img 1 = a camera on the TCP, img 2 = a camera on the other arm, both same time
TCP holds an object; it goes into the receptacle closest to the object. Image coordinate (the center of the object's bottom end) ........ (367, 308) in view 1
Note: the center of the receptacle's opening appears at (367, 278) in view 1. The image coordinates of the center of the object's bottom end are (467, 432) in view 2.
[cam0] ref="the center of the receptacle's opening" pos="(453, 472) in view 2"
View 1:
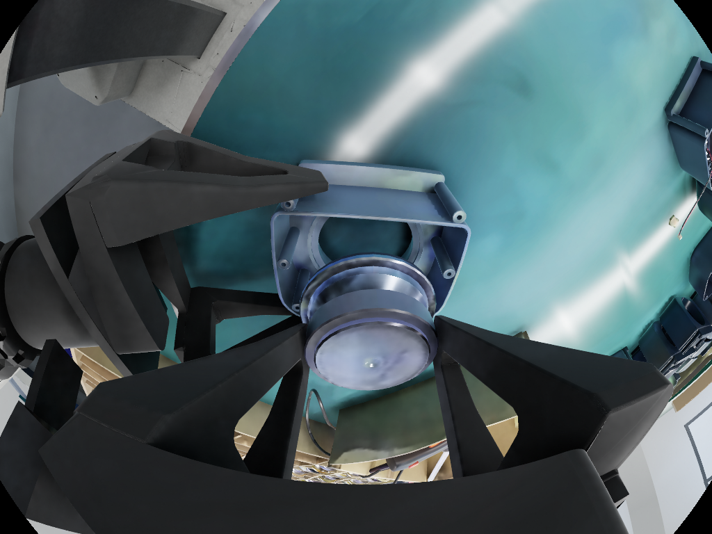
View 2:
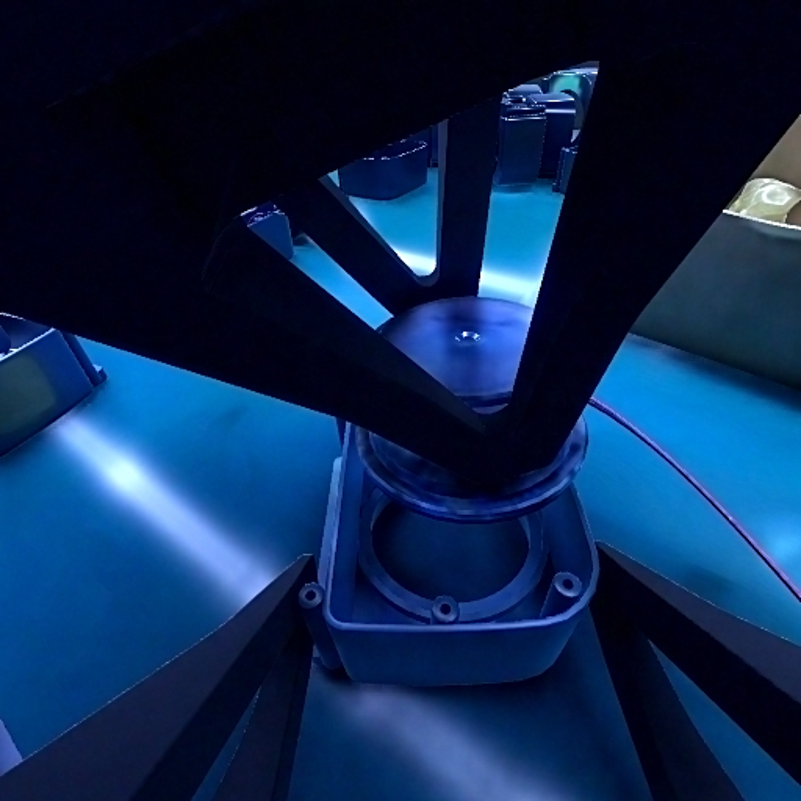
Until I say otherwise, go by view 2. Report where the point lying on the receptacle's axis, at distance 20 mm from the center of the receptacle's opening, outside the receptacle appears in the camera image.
(455, 415)
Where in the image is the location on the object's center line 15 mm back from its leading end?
(467, 381)
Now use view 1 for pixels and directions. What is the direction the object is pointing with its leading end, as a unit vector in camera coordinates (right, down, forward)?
[-0.03, -0.58, 0.81]
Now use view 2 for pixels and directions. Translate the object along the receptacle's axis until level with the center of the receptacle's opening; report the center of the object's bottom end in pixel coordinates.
(464, 471)
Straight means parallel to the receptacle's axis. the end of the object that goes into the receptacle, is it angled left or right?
right
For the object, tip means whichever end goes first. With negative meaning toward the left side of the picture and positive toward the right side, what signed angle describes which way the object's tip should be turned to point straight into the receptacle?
-3°
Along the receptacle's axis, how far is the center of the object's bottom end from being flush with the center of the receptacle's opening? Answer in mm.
14 mm
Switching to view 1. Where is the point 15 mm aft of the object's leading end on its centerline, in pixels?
(370, 337)
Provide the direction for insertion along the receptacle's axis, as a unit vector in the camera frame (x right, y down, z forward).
[0.00, -0.62, 0.79]
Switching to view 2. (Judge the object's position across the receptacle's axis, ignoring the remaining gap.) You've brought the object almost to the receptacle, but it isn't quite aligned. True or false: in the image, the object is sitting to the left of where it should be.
False
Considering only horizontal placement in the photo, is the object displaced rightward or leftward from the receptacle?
It's displaced rightward.
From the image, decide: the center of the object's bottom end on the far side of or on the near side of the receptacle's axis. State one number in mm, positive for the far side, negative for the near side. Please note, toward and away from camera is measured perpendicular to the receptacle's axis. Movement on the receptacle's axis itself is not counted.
0
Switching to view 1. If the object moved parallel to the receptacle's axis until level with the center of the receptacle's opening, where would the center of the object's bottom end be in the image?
(366, 283)
